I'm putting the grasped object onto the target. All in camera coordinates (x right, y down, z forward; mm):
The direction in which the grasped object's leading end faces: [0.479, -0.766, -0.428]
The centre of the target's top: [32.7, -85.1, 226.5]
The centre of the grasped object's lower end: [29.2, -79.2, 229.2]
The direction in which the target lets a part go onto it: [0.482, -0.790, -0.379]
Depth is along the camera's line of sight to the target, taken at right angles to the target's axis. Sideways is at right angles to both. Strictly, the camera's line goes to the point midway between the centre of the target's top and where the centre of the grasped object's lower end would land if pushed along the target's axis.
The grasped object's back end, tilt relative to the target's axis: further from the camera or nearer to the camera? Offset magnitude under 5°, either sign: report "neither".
neither

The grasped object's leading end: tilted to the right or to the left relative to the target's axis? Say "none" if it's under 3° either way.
none

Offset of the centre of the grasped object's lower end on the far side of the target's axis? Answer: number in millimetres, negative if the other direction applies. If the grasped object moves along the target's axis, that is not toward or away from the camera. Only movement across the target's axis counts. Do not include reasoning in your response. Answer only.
0
